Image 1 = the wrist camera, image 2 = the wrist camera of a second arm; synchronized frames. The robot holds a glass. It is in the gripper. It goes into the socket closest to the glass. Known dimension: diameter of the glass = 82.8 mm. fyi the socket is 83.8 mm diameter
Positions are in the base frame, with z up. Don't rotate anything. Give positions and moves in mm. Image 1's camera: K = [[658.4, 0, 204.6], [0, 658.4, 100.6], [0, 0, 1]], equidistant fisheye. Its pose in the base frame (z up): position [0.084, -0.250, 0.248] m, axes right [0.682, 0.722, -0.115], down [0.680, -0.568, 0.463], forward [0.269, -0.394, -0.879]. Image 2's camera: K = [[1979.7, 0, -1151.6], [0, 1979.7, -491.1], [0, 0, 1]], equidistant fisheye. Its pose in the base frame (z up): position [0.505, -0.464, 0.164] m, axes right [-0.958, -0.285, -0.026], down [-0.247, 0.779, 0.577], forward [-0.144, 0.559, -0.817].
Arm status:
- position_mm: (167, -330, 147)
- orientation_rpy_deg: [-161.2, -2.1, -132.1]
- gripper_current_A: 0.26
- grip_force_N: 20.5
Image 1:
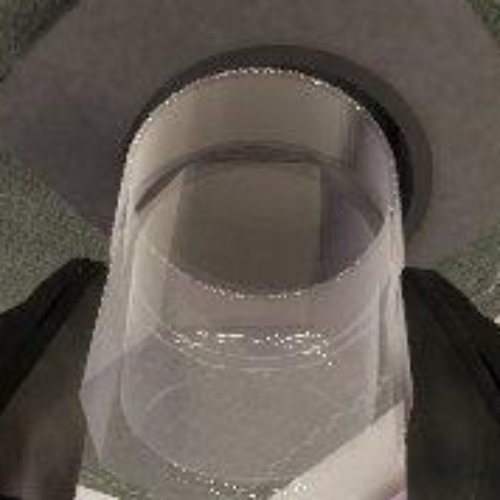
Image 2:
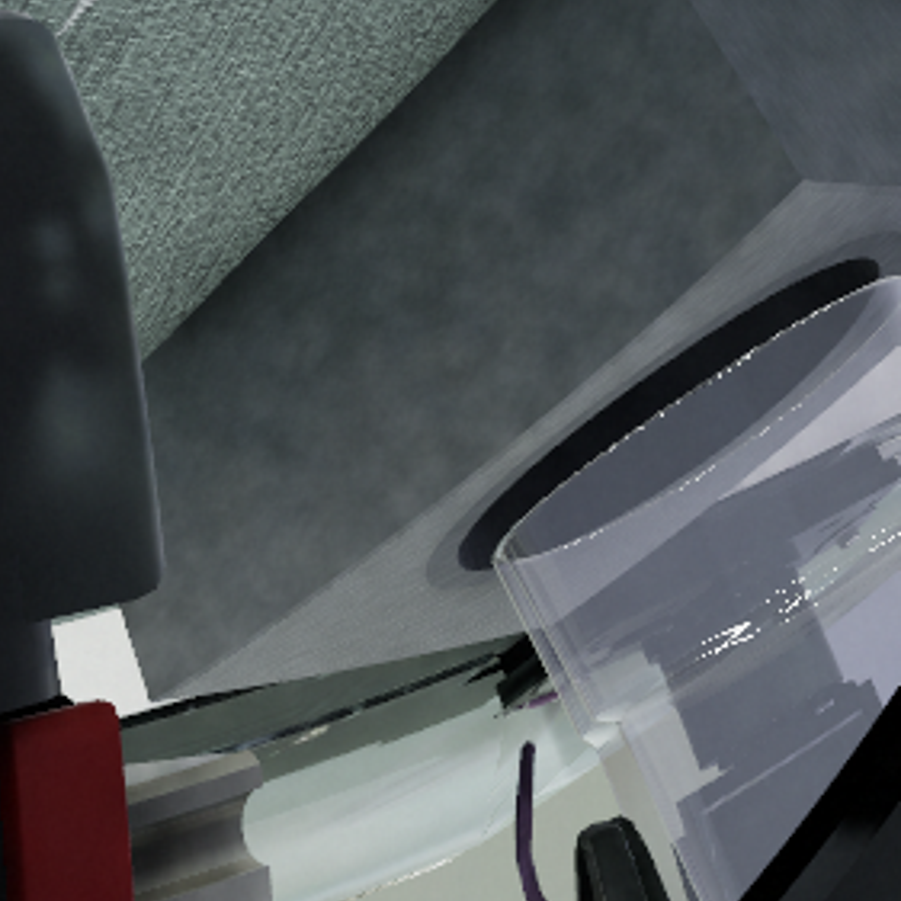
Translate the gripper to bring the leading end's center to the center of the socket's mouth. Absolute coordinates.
(170, -327, 144)
